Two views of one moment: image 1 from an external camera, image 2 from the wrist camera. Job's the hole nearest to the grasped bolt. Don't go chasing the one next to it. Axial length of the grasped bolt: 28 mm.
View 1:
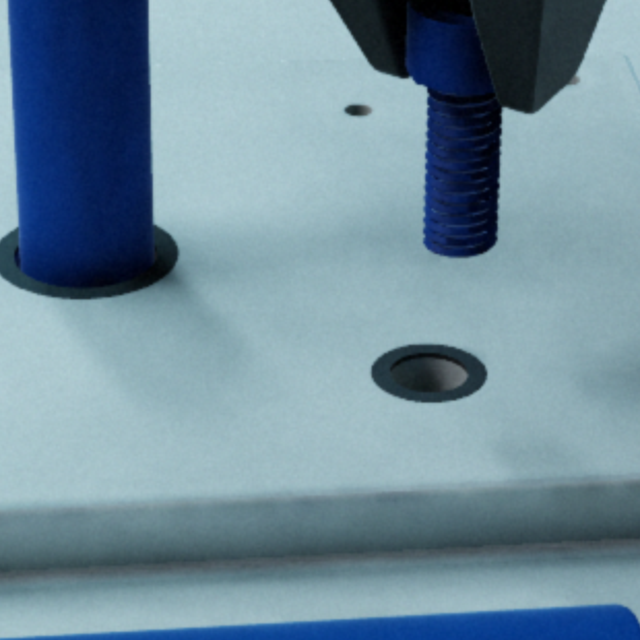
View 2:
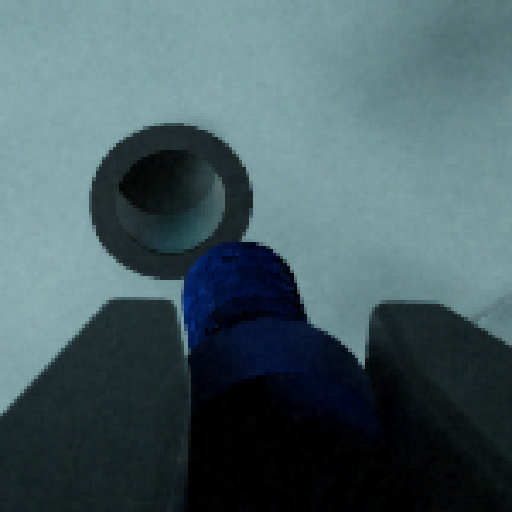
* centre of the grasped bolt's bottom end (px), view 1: [460, 240]
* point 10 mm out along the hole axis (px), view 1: [431, 294]
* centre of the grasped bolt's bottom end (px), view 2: [238, 292]
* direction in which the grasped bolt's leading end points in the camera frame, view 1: [-0.02, 0.87, 0.49]
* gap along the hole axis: 18 mm
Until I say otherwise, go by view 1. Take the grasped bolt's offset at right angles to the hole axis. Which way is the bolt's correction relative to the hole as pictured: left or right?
Left
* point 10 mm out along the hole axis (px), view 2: [177, 244]
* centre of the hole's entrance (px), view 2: [171, 202]
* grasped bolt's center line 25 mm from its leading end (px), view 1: [467, 30]
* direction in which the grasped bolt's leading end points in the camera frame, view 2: [-0.02, -0.21, 0.98]
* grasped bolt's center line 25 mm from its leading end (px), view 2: [277, 450]
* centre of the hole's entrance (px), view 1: [428, 372]
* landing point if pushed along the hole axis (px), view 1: [455, 384]
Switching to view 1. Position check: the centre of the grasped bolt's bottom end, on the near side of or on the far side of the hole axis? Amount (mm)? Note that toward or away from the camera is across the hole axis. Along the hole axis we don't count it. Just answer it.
near side, 2 mm
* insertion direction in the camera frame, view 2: [-0.02, -0.21, 0.98]
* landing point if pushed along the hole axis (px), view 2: [218, 211]
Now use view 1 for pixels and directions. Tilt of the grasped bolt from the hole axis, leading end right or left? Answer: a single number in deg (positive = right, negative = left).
0
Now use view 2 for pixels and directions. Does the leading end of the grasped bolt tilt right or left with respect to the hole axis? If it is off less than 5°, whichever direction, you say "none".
none
